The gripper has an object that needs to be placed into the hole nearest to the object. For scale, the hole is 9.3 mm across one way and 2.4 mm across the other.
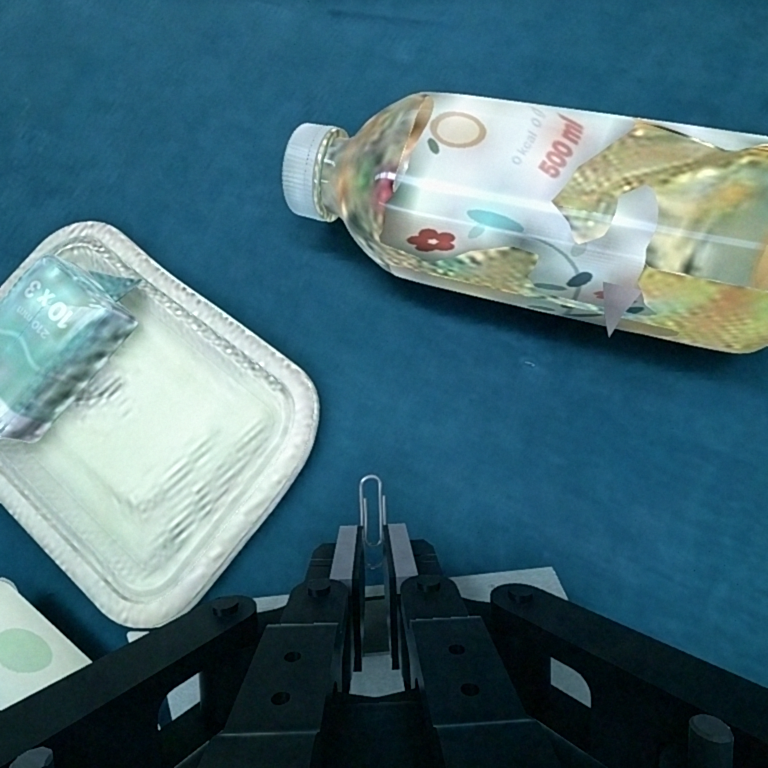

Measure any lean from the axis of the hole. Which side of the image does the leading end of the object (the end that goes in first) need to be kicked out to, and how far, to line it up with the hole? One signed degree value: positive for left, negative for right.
-8°

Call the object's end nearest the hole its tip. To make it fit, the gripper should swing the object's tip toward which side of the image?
Right

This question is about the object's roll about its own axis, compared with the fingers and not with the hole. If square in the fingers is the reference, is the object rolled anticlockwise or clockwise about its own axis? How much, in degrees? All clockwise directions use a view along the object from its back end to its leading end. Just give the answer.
17 degrees anticlockwise

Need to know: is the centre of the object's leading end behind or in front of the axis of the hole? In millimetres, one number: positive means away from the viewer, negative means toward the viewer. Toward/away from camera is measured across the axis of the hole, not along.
-4.8

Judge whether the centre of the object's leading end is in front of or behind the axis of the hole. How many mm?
4.8 mm in front

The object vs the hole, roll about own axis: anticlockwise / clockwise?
anticlockwise

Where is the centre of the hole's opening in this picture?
[372, 598]

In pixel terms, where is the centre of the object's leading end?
[375, 568]

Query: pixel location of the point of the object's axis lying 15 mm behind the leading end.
[373, 519]

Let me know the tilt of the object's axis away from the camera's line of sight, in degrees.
65

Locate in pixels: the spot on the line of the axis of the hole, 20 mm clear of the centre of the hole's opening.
[361, 536]

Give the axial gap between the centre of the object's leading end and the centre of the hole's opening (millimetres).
11.6

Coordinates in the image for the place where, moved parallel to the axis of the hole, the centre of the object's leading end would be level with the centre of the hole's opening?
[381, 604]
